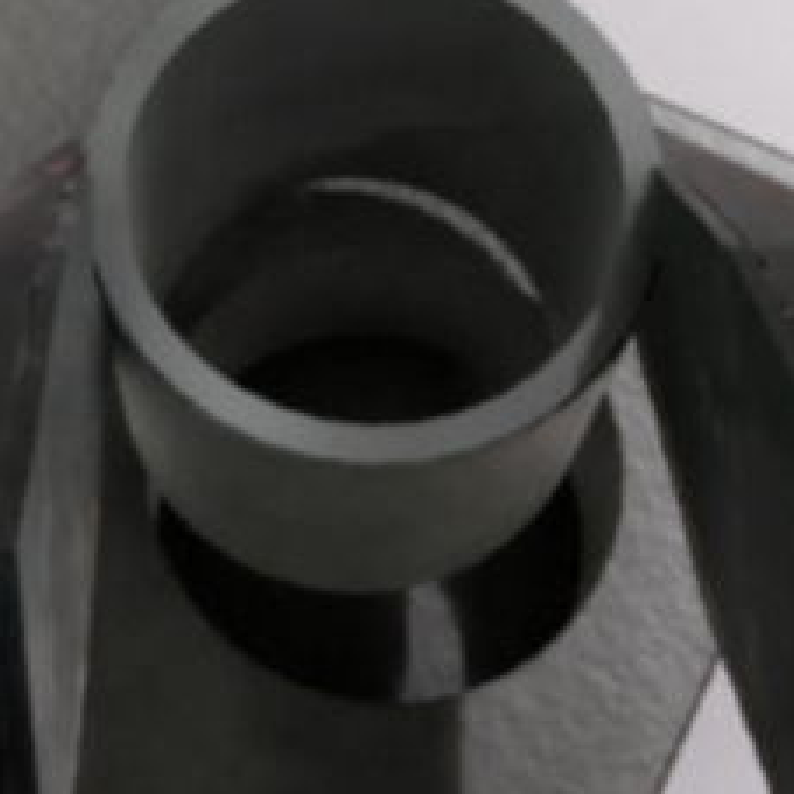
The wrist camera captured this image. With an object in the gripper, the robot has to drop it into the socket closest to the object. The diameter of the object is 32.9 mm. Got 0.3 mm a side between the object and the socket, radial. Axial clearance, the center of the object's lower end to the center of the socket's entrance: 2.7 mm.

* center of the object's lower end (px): (352, 362)
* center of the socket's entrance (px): (383, 463)
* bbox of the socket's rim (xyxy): [147, 245, 623, 700]
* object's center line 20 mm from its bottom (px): (363, 264)
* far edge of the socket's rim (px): (421, 246)
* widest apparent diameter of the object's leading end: 470 px
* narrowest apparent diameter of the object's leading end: 441 px
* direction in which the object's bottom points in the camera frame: [0.07, 0.35, 0.93]
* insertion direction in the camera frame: [0.06, 0.37, 0.93]
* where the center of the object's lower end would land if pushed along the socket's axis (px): (350, 375)
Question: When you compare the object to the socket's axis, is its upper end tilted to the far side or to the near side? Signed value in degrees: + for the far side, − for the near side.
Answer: -1
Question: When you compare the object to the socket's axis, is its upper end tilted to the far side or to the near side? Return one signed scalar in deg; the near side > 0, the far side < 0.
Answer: +1
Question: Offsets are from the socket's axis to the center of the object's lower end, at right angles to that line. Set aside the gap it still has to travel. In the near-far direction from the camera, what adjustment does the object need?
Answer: Move it nearer the camera.
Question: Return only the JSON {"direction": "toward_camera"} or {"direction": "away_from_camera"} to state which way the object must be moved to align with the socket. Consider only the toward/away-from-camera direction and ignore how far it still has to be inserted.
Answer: {"direction": "toward_camera"}
